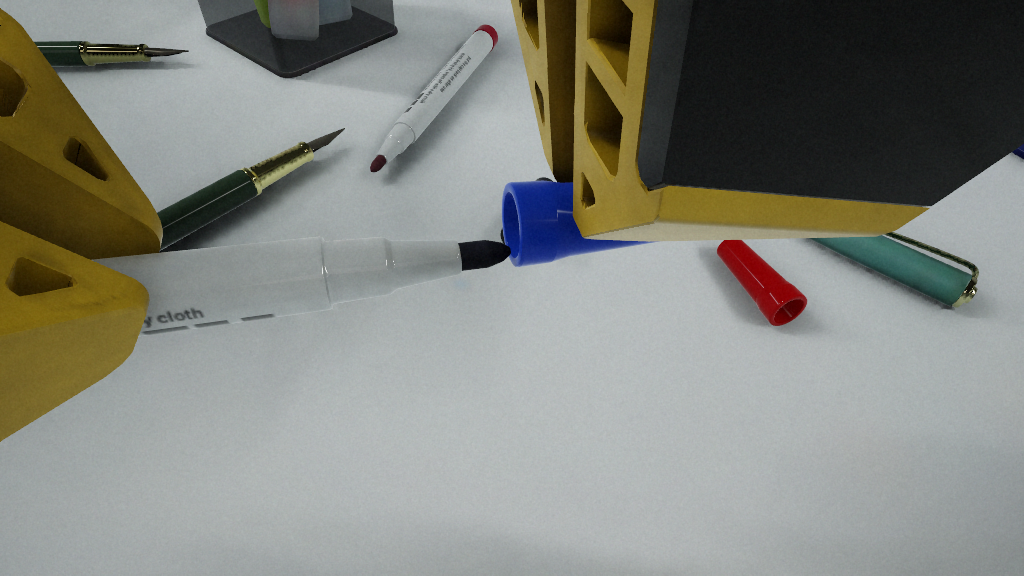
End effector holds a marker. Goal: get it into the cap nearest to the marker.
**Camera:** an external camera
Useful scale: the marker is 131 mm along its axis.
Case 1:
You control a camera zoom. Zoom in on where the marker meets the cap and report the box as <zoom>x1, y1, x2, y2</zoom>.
<zoom>330, 90, 600, 360</zoom>
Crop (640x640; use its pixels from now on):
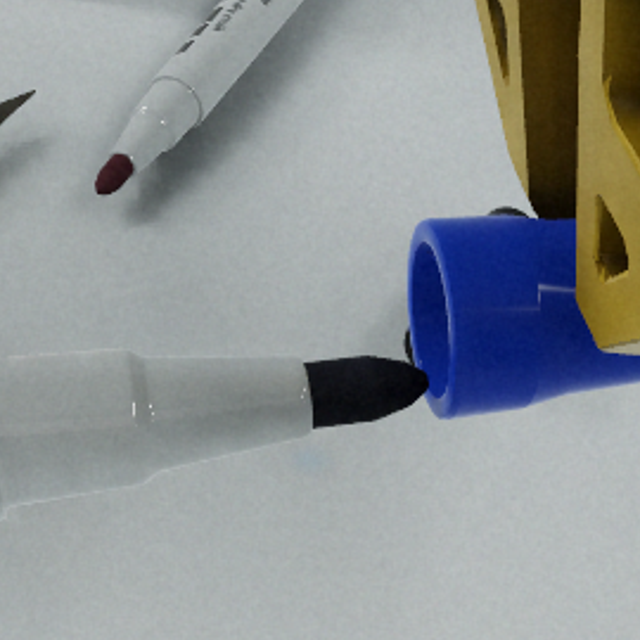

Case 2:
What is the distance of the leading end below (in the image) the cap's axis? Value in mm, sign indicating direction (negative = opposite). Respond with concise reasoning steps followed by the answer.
Leading end at (427, 381), cap at (428, 320)
Gap along the axis ≈ 0.5 mm
Pushed straight in, it lands at (434, 380)
Its miss has a component of 60.0 px down in the image
Scale that way ≈ 14.5 px/mm
Offset = 60.0 / 14.5 = 4.1 mm
Answer: 4.1
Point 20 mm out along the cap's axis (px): (134, 349)
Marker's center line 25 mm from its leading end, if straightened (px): (57, 421)
